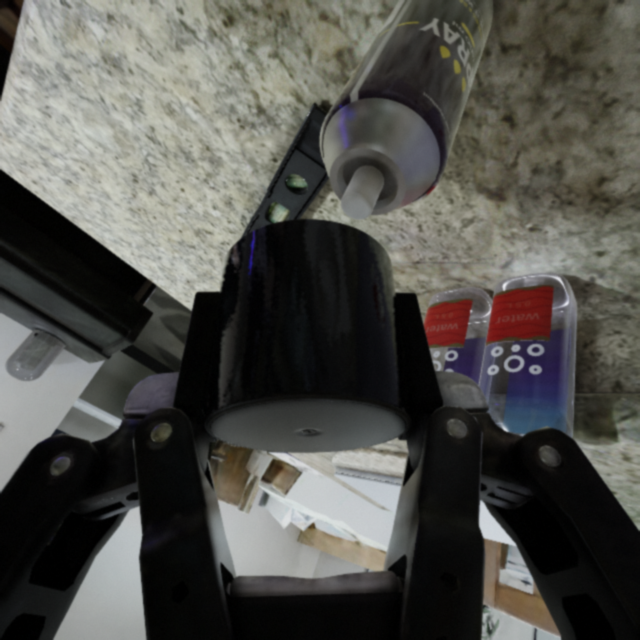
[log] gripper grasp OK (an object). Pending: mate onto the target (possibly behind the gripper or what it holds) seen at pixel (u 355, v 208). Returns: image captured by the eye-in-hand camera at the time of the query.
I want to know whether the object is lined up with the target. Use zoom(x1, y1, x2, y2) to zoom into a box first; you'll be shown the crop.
zoom(140, 80, 470, 410)
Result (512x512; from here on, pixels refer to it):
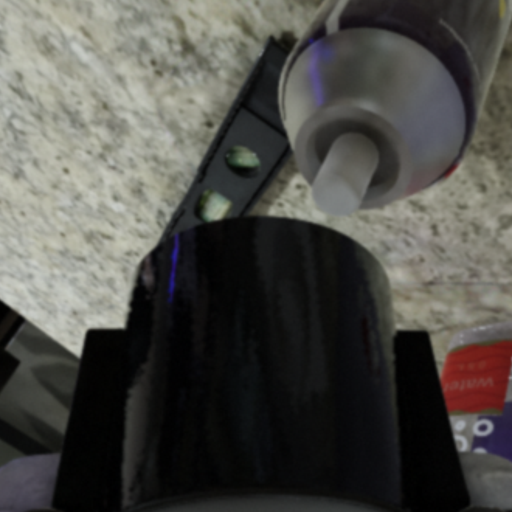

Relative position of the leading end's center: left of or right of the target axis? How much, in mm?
Left, 4.6 mm

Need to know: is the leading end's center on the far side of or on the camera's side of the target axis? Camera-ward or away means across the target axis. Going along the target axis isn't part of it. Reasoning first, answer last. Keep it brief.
Leading end at (260, 308), target at (334, 199)
Gap along the axis ≈ 37.8 mm
Pushed straight on, it lands at (319, 185)
Its miss has a component of 5.6 px towards the camera
Scale that way ≈ 3.23 px/mm
Offset = 5.6 / 3.23 = 1.7 mm
Answer: Camera's side

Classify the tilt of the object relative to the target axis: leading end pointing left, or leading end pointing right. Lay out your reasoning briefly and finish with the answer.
Leading end at (260, 308)
30 mm back along its center line: (261, 446)
If it were straight, that would be at (200, 435)
The difference has a component of 60.1 px right
At about 5.66 px/mm, that's 60.1 / 5.66 = 10.6 mm
Its tail end leans asin(10.6 / 30) = 21° that way, so its leading end points left
Answer: Left

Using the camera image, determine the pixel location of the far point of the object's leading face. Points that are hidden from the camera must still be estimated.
(236, 372)

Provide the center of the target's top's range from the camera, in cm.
15.1 cm

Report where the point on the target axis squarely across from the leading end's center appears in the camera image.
(279, 322)
